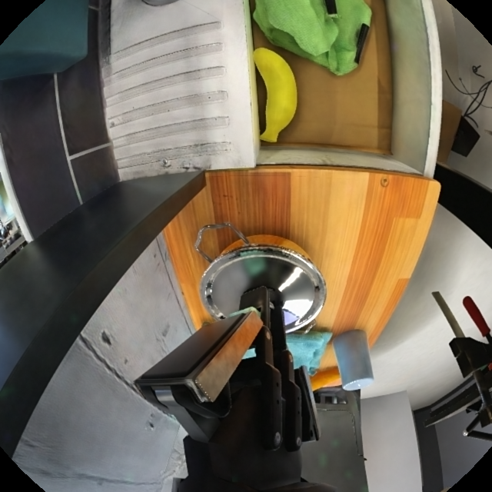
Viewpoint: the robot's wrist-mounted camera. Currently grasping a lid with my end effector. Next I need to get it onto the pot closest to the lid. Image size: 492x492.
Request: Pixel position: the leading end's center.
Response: (262, 298)

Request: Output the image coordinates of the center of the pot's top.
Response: (263, 297)

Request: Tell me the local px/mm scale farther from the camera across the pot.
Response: 0.8

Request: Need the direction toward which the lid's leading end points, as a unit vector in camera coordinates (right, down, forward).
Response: [0.09, -0.55, 0.83]

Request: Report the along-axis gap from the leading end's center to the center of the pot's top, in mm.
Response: 3.6

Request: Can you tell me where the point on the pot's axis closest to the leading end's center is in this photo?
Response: (263, 300)

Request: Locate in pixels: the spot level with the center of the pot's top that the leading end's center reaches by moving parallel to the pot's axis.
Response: (262, 294)

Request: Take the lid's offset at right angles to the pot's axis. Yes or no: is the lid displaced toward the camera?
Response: Yes

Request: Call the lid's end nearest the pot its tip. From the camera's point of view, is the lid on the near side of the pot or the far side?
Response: The near side.

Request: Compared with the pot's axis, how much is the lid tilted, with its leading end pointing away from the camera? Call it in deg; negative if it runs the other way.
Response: 0.0

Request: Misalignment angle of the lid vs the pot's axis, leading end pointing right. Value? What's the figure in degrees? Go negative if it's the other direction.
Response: -1.2

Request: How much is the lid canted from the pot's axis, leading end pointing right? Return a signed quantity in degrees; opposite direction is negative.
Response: -1.2

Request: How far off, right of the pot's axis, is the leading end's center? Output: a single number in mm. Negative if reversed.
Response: -0.4
